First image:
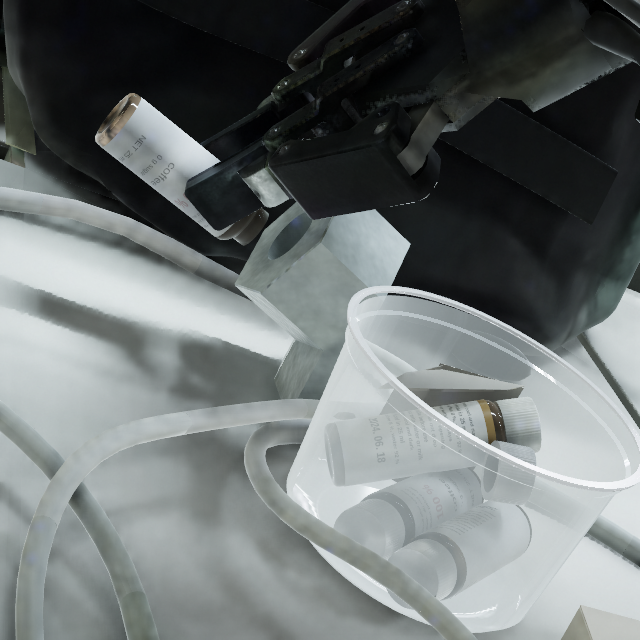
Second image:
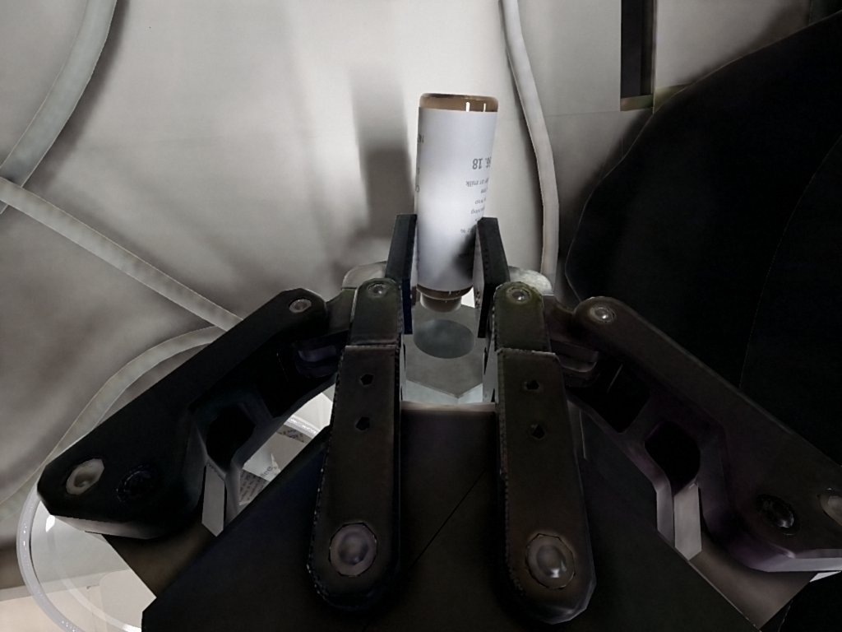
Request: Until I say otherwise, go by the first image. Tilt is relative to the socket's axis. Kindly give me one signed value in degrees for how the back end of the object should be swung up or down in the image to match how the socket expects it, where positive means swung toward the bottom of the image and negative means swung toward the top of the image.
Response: -4.0°

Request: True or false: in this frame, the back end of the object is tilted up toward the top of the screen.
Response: False

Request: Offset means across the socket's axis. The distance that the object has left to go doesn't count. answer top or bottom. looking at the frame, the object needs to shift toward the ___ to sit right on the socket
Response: top

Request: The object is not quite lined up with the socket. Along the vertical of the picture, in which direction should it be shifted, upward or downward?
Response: Upward

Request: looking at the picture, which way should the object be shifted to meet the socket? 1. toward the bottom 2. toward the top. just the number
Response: 2

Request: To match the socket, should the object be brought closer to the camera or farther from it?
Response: Closer

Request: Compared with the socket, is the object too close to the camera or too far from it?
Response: Too far

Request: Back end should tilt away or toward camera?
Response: toward
